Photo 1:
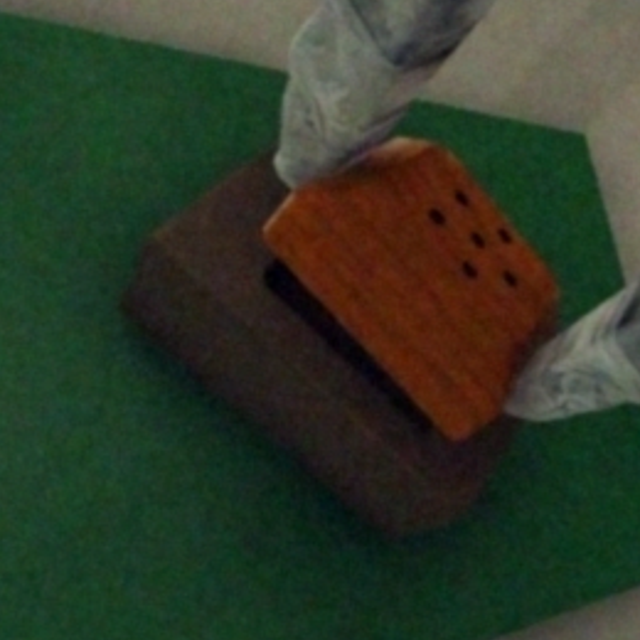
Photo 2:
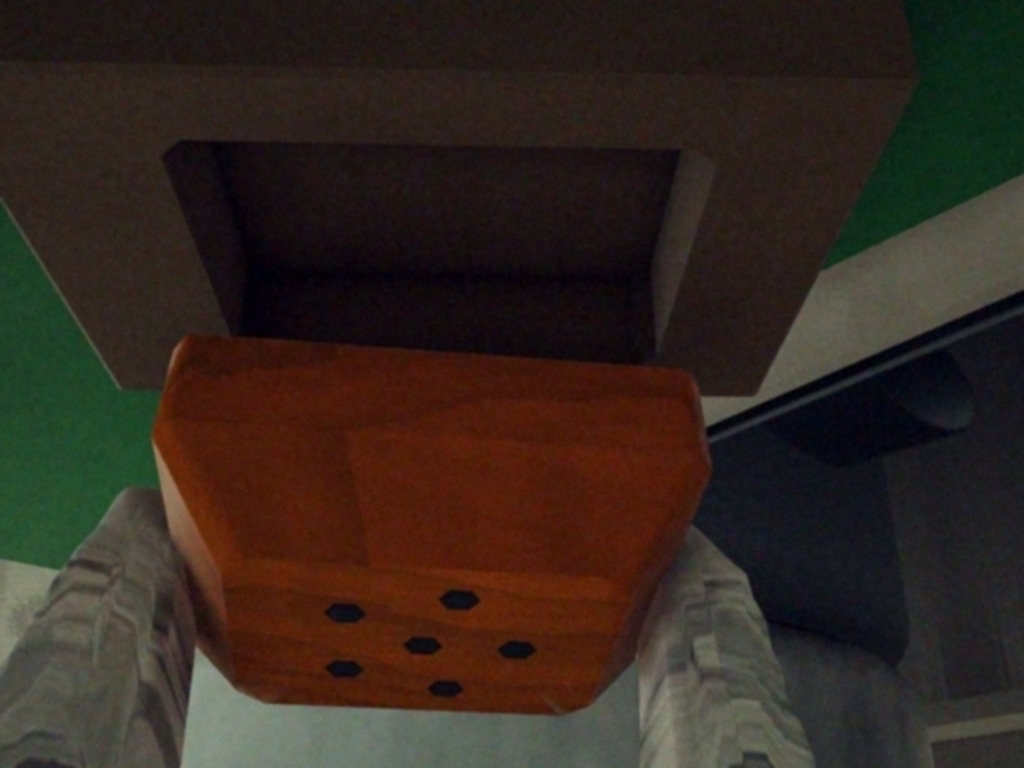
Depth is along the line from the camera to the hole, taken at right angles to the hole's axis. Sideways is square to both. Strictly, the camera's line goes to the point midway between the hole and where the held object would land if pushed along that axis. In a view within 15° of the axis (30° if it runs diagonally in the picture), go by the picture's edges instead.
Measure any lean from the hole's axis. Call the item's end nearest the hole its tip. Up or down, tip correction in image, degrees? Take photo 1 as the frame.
Up 2°
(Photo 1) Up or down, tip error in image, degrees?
Down 2°
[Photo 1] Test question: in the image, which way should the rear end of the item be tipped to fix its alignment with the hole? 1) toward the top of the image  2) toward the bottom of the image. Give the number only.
2
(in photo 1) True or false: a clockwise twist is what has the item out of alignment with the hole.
True
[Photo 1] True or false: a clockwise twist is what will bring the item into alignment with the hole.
False
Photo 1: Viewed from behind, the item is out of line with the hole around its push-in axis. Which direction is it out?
Clockwise
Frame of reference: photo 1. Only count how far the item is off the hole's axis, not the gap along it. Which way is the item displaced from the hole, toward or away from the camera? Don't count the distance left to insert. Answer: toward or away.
toward
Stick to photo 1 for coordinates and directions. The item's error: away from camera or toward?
Toward the camera.
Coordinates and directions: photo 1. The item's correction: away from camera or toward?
Away from the camera.
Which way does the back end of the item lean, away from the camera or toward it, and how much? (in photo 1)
Away from the camera, 15 degrees.
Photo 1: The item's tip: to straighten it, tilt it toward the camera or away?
Away, by 15°.
